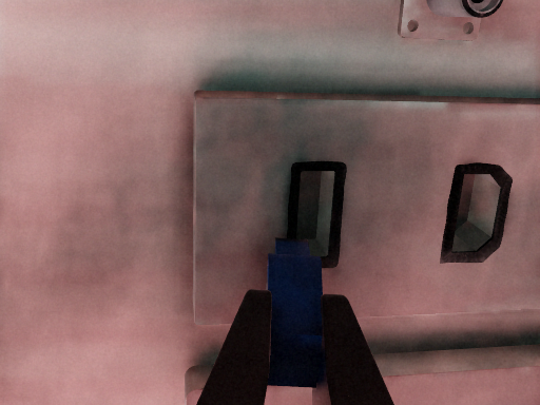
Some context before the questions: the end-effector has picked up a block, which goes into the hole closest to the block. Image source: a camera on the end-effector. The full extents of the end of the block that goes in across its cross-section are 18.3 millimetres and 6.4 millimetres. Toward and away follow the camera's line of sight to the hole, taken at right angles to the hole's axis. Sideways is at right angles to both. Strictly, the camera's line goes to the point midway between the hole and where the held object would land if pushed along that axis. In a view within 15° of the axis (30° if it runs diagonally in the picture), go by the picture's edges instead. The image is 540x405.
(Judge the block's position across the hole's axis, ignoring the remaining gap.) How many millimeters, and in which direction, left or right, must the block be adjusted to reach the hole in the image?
11.2 mm, right
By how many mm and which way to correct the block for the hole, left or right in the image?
11.2 mm right
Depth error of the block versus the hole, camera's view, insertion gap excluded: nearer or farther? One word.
farther
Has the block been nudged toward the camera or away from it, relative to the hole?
Away from it
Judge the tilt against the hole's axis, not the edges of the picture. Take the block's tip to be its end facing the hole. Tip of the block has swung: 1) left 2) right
2
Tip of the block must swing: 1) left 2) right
1
